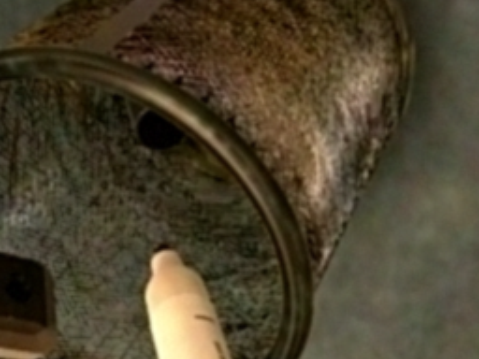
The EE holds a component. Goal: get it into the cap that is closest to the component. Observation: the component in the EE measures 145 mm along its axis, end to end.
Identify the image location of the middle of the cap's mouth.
(162, 127)
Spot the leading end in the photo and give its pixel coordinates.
(161, 246)
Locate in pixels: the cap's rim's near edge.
(156, 106)
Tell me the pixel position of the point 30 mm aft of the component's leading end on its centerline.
(186, 330)
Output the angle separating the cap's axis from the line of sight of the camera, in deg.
32°
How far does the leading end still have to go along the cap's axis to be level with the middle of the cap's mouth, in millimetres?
34.2 mm
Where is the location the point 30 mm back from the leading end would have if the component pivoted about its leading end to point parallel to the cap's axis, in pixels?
(184, 333)
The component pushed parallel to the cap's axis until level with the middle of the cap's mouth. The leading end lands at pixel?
(140, 167)
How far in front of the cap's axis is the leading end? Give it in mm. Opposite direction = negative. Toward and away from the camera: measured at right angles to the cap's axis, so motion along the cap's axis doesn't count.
-9.5
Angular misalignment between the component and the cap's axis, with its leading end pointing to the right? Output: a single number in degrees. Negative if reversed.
-1
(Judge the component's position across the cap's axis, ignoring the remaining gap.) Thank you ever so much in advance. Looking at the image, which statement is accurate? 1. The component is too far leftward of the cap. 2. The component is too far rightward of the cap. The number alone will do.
1
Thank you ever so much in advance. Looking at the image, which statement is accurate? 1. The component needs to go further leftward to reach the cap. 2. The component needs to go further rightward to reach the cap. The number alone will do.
2
